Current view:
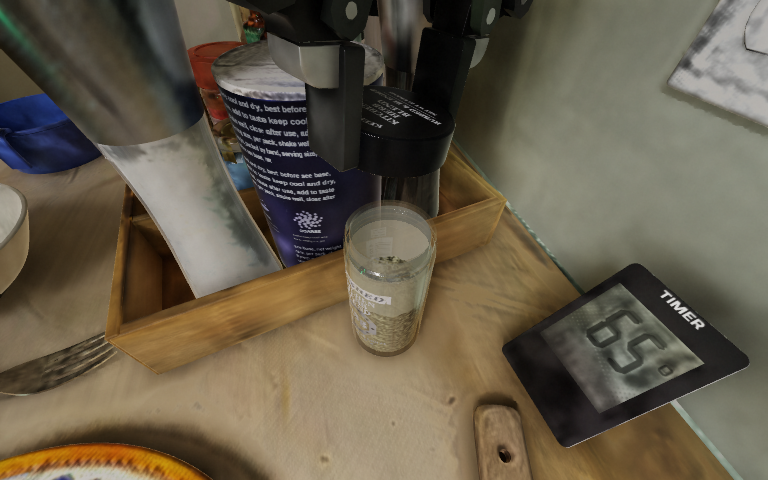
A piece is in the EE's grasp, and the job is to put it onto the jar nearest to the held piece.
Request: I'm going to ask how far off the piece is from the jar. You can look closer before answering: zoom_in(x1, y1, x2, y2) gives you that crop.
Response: zoom_in(230, 20, 480, 270)
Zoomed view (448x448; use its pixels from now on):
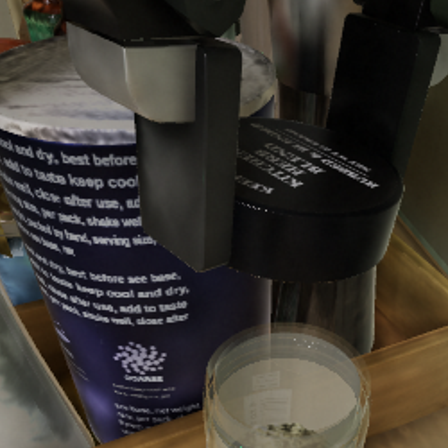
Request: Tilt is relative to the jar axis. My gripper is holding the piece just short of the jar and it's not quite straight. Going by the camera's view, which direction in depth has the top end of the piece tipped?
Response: Away from the camera
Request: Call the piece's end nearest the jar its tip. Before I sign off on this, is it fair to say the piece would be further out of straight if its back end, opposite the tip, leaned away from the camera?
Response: Yes
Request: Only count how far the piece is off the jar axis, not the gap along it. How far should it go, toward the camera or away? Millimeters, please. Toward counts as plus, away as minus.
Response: +10.3 mm
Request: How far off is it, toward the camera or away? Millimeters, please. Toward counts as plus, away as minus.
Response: -10.3 mm
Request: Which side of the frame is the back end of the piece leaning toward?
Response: Right
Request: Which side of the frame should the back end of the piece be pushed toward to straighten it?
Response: Left
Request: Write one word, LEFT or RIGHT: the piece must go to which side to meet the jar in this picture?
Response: RIGHT
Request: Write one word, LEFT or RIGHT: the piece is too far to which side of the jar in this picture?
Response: LEFT
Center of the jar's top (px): [288, 374]
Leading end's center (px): [281, 221]
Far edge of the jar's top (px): [289, 321]
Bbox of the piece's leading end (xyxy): [172, 174, 386, 284]
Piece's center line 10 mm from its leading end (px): [288, 179]
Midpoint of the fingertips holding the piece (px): [276, 227]
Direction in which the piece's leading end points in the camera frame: [-0.15, 0.70, 0.70]
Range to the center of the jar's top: 14.5 cm
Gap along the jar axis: 38.8 mm
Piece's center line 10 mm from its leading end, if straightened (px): [282, 179]
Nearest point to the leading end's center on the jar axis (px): [294, 247]
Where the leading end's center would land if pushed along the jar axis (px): [277, 348]
